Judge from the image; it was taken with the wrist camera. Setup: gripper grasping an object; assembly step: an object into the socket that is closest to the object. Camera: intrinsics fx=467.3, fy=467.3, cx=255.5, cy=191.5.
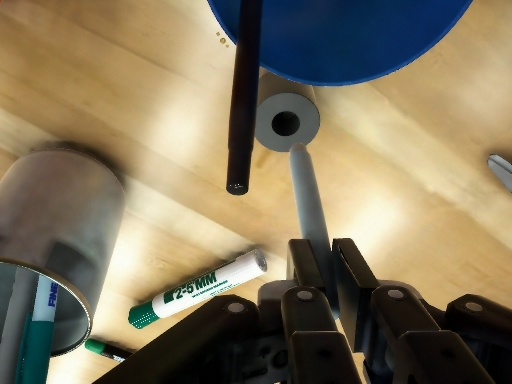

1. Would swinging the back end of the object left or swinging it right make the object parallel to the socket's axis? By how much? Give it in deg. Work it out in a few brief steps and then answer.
Leading end at (296, 142)
50 mm back along its center line: (309, 209)
If it were straight, that would be at (307, 210)
The difference has a component of 2.4 px right
At about 2.55 px/mm, that's 2.4 / 2.55 = 0.9 mm
Its back end leans asin(0.9 / 50) = 1° that way, so its leading end points left
Answer: left, 1 degree

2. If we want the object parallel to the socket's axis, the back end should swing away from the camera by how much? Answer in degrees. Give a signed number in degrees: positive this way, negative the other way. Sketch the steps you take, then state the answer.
Leading end at (296, 142)
50 mm back along its center line: (309, 209)
If it were straight, that would be at (307, 210)
The difference has a component of 0.4 px towards the camera
At about 1.91 px/mm, that's 0.4 / 1.91 = 0.2 mm
Its back end leans asin(0.2 / 50) = 0° that way
Answer: 0

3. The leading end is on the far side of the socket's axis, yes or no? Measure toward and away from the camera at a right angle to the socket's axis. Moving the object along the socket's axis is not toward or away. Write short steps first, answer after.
Leading end at (296, 142), socket at (285, 124)
Gap along the axis ≈ 15.7 mm
Pushed straight in, it lands at (294, 125)
Its miss has a component of 3.1 px away from the camera
Scale that way ≈ 1.72 px/mm
Offset = 3.1 / 1.72 = 1.8 mm
Answer: yes
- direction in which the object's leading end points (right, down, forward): [-0.03, -0.61, 0.79]
